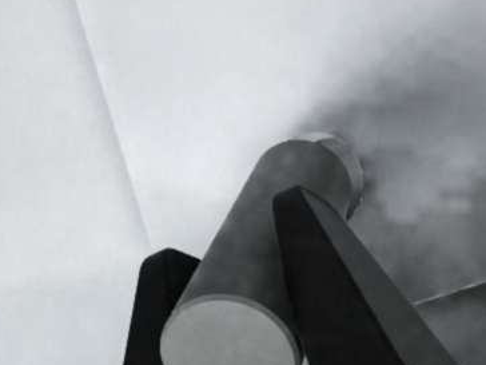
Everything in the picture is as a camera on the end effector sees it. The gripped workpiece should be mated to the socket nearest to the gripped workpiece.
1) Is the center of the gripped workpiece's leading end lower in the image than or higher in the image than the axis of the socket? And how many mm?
Lower, 0.6 mm
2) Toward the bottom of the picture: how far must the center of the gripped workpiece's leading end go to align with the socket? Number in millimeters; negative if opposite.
-0.6
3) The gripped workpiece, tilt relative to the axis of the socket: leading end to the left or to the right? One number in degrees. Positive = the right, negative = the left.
-4
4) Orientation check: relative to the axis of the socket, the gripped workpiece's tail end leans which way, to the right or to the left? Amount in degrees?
Right, 4 deg
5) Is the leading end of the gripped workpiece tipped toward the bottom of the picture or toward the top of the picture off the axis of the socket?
Up
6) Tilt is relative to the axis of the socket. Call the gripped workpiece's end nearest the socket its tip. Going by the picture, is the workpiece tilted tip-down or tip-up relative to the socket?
tip-up
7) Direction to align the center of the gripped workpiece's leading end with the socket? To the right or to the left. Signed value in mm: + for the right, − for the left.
+0.1
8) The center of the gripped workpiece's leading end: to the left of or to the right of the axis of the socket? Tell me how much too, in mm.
Left, 0.1 mm
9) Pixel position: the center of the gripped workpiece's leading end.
(301, 186)
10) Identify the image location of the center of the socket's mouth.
(313, 183)
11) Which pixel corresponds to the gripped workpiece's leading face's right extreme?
(351, 184)
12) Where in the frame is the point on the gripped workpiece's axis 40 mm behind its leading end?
(246, 315)
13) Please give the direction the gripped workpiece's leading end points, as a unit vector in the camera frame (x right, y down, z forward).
[0.19, -0.38, 0.90]
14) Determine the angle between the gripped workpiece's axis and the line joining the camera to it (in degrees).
25 deg
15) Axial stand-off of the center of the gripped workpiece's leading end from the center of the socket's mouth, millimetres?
Can't tell exactly when looking along the axis: about 3 to 19 mm. A side view would help.
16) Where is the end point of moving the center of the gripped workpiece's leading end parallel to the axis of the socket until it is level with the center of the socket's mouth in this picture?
(313, 186)
